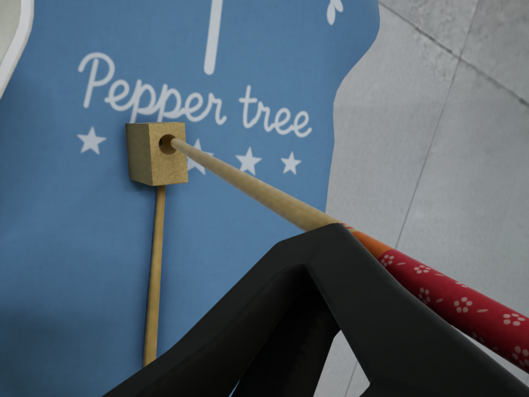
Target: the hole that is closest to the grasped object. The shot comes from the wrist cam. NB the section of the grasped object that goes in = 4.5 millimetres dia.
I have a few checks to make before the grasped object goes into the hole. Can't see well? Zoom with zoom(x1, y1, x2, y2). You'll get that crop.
zoom(130, 90, 230, 190)
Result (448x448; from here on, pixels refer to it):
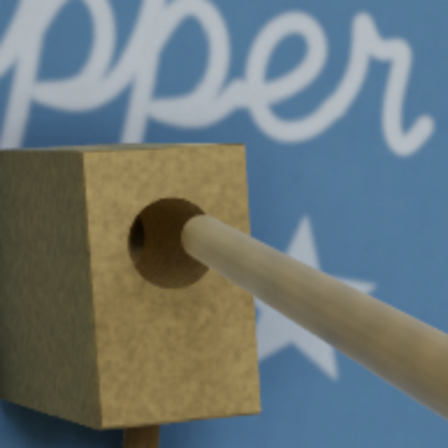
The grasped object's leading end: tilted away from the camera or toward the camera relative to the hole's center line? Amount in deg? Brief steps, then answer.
If it were straight, the grasped object would be seen about 20° from end-on
It's seen about 15° from end-on
Its back end leans 20 - 15 = 5° toward the camera, so its leading end points away from the camera
Final answer: 5° away
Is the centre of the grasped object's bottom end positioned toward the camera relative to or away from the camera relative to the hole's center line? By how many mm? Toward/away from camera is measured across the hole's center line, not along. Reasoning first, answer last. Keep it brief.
Leading end at [201, 236], hole at [172, 243]
Gap along the axis ≈ 13.2 mm
Pushed straight in, it lands at [156, 232]
Its miss has a component of 17.1 px toward the camera
Scale that way ≈ 9.63 px/mm
Offset = 17.1 / 9.63 = 1.8 mm
Final answer: 1.8 mm toward
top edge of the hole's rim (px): [176, 197]
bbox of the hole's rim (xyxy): [128, 197, 216, 289]
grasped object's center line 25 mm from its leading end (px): [267, 273]
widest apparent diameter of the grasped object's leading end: 44 px
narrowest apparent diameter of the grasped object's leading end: 43 px
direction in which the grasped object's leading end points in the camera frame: [-0.37, -0.22, 0.90]
